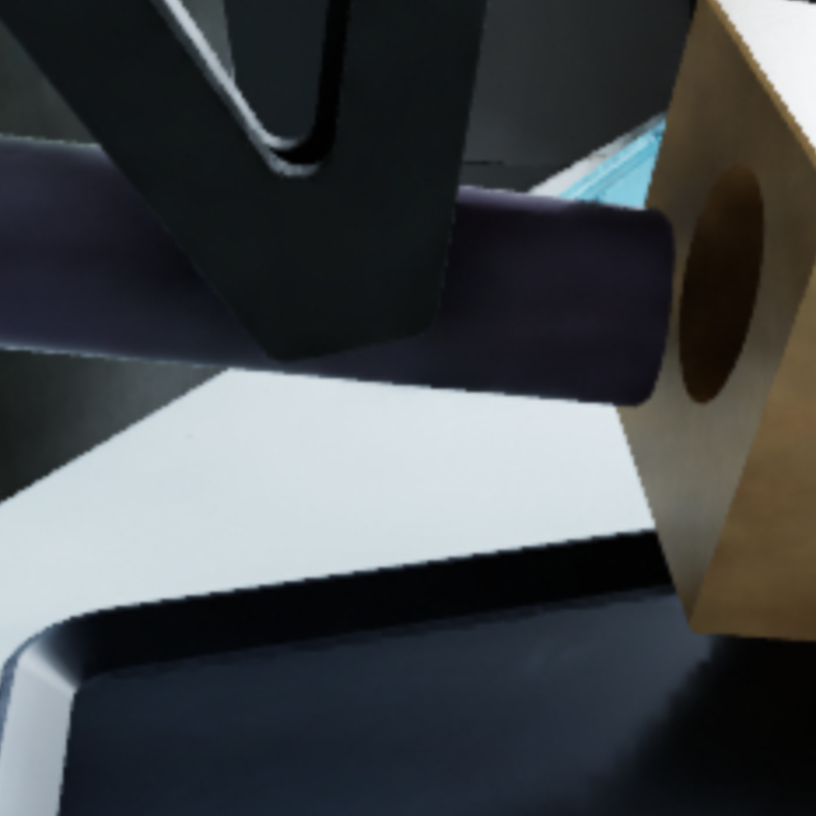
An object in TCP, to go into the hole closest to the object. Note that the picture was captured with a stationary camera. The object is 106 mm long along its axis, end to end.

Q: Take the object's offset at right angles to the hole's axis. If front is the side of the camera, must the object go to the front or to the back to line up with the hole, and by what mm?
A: To the front, 2.9 mm.
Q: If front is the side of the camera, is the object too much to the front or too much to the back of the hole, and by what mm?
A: Too much to the back, 2.9 mm.
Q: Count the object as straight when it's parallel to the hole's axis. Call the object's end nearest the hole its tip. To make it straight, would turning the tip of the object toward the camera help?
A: No
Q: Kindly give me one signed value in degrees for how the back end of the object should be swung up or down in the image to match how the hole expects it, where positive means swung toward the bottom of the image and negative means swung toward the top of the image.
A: -2°
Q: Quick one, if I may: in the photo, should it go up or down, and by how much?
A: Up, 2.8 mm
